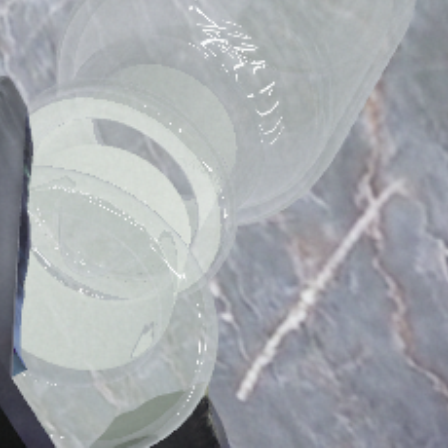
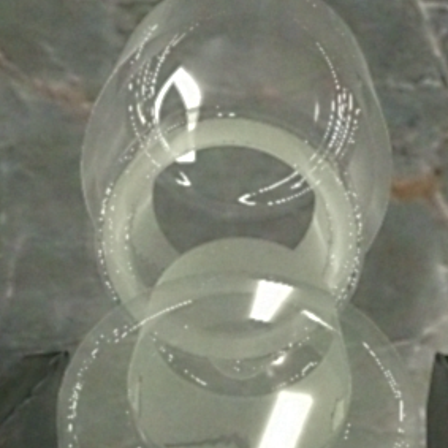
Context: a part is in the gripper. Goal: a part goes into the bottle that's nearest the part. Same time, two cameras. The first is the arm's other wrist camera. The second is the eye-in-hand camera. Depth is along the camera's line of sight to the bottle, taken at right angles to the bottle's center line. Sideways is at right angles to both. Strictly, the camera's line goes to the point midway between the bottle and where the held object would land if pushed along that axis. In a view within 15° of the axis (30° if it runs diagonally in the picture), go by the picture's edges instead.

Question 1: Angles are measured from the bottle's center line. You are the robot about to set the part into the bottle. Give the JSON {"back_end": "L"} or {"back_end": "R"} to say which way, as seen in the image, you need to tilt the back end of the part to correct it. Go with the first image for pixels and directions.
{"back_end": "L"}

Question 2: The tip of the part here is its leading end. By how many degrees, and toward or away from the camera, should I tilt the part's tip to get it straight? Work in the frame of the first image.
9 degrees, toward the camera.

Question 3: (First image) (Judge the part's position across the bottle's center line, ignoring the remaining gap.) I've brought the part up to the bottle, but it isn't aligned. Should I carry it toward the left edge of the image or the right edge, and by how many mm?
The left edge, 1.2 mm

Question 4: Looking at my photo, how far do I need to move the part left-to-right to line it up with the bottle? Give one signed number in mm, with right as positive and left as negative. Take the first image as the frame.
-1.2 mm

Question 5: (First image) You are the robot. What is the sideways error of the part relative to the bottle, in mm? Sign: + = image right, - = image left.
+1.2 mm

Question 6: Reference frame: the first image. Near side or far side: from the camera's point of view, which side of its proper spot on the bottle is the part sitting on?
Near side

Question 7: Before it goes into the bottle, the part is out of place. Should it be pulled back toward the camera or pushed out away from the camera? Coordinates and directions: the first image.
Pushed out

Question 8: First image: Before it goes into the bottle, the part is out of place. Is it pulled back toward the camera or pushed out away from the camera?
Pulled back
